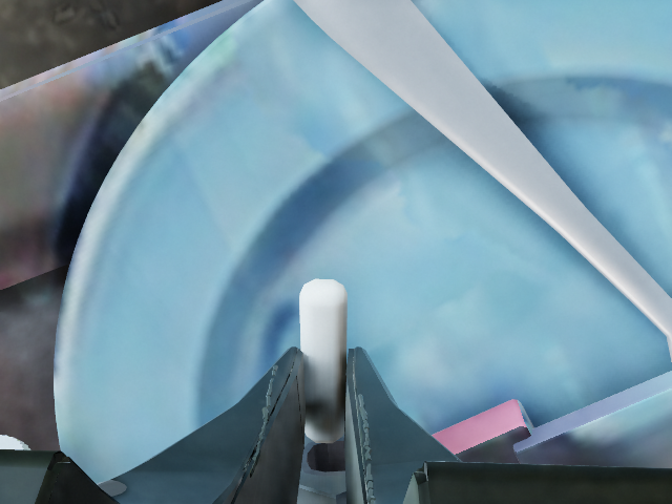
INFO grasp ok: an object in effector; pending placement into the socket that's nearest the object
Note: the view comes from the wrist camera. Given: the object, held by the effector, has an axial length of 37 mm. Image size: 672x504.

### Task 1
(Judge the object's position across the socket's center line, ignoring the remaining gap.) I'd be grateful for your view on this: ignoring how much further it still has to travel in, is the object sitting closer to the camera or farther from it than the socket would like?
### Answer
farther
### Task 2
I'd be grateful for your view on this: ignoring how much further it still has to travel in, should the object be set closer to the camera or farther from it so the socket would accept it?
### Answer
closer
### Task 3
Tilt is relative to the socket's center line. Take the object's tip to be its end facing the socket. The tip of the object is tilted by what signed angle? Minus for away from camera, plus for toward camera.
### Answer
-15°
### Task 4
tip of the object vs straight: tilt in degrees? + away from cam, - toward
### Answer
+15°
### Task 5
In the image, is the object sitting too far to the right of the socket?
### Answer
No
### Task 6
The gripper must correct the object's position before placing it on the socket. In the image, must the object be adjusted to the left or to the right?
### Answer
To the right
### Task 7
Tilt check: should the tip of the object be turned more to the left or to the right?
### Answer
right
